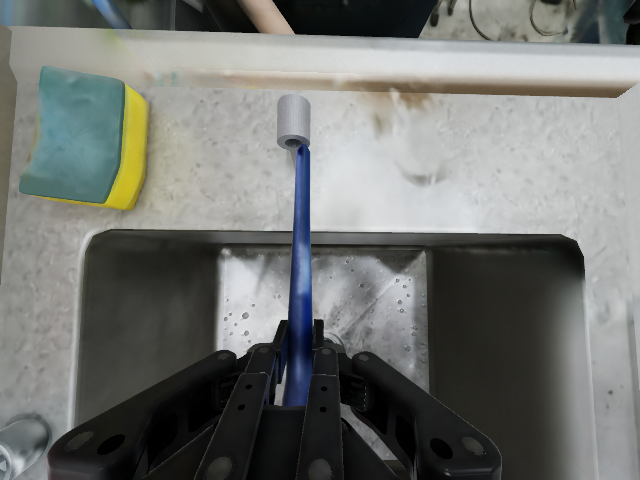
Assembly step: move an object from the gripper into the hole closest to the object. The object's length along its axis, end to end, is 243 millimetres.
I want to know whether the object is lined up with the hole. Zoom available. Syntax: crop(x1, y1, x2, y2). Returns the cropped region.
crop(270, 120, 370, 220)
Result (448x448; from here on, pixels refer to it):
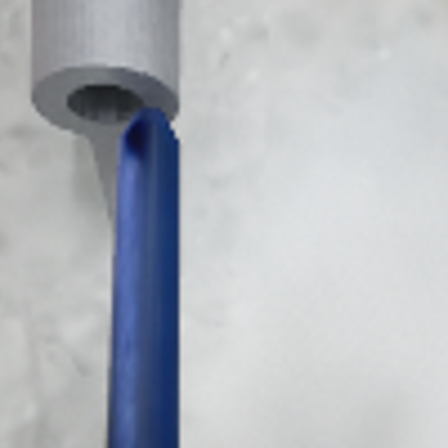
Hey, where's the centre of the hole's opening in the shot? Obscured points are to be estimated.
(106, 104)
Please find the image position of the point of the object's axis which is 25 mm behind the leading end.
(147, 272)
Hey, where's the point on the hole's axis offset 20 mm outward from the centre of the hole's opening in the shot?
(104, 229)
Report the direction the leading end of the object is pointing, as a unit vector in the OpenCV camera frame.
[0.01, -1.00, 0.03]
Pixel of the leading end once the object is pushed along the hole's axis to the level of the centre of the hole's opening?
(150, 105)
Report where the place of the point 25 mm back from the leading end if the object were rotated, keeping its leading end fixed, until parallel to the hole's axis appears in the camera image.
(148, 271)
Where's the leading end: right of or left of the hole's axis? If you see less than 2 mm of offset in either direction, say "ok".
right
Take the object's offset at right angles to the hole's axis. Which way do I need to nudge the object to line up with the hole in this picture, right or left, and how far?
Left, 6.9 mm
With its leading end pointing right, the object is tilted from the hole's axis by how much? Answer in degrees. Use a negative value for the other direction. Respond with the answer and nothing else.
0
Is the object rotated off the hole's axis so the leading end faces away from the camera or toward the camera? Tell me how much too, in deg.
toward, 1°
